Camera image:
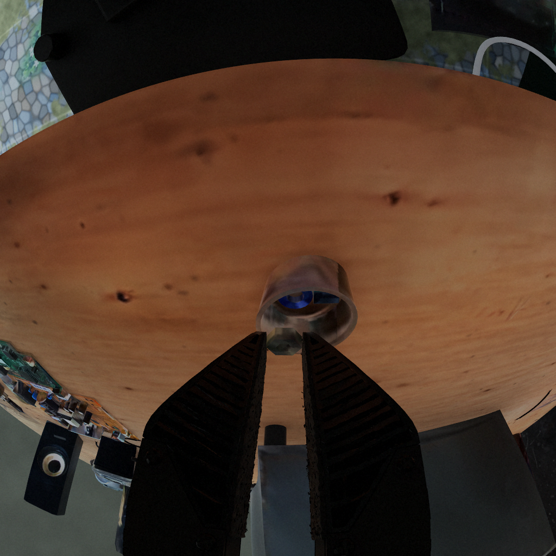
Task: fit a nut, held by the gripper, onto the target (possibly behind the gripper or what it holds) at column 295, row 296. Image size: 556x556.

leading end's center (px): (284,336)
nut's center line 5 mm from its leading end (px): (284,347)
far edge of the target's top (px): (295,309)
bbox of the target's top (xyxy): [277, 283, 312, 308]
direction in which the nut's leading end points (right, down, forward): [0.04, -0.71, 0.71]
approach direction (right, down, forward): [0.02, -0.64, 0.77]
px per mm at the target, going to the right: 2.2
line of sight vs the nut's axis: 56.7 deg
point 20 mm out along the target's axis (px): (296,331)
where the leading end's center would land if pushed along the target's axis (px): (284,288)
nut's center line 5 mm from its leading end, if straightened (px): (284,347)

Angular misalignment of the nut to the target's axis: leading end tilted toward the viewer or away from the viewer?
toward

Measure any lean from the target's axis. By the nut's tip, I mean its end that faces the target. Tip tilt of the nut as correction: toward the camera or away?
As correction, the tip should be tilted 4.9° away from the camera.

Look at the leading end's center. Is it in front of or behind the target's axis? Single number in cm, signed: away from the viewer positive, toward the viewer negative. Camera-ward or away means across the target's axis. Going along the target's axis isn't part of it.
-0.5
